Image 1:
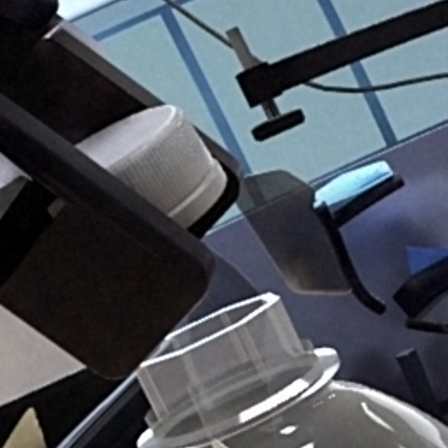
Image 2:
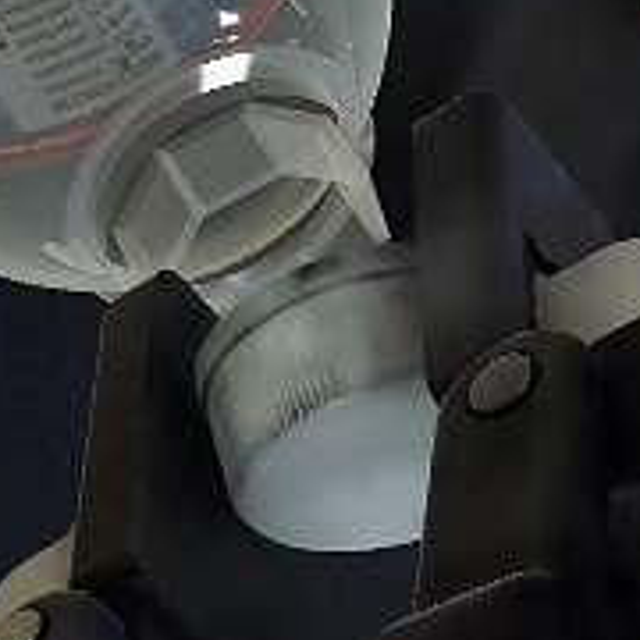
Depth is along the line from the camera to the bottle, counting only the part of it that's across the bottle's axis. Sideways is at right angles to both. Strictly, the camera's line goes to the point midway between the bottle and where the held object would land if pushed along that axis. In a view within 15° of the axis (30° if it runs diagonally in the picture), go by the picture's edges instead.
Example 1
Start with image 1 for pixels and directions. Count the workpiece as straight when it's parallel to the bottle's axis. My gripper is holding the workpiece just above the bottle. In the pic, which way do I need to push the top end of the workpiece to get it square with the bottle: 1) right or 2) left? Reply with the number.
1

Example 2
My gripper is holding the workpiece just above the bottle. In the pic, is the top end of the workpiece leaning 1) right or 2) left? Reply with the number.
2

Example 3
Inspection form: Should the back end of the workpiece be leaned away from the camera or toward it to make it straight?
The back end should be leaned 14.8° away from the camera.

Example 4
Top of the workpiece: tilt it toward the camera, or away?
Away

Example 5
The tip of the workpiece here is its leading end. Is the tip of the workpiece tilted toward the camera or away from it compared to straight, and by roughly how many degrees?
Away from the camera, 14.8°

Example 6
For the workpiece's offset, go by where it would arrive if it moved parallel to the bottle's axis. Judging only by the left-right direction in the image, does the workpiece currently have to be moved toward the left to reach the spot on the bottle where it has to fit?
No

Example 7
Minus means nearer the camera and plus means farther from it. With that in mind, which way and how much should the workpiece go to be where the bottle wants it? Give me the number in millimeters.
-5 mm

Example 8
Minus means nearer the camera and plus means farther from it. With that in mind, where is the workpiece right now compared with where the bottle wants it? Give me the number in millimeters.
+5 mm
